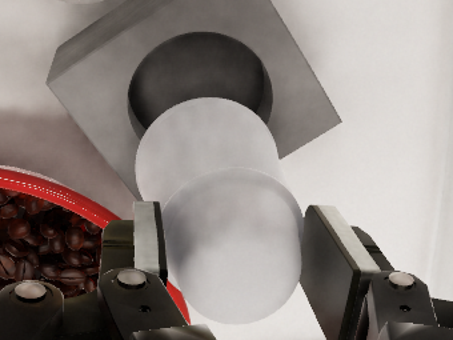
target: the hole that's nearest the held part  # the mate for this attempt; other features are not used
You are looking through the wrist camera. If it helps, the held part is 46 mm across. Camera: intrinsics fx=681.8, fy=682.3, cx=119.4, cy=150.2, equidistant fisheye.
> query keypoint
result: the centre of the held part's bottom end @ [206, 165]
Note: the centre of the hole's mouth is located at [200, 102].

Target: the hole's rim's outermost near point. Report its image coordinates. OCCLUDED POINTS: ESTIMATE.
[183, 33]
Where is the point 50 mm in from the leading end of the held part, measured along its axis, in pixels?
[231, 239]
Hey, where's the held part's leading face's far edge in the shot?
[221, 227]
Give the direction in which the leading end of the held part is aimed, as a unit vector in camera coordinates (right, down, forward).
[-0.01, -0.35, 0.94]
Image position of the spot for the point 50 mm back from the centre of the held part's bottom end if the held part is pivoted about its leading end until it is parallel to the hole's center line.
[226, 254]
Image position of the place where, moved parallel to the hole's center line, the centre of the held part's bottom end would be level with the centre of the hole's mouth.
[202, 147]
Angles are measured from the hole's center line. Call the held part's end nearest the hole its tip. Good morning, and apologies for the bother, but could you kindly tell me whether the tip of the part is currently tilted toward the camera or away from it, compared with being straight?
Away
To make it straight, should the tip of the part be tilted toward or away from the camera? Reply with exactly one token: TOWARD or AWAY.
TOWARD
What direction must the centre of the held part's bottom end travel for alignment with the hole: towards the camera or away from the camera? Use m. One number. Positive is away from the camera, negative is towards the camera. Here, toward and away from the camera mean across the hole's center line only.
-0.0161
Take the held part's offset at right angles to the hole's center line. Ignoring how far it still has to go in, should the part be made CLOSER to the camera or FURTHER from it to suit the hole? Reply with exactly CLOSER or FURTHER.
CLOSER
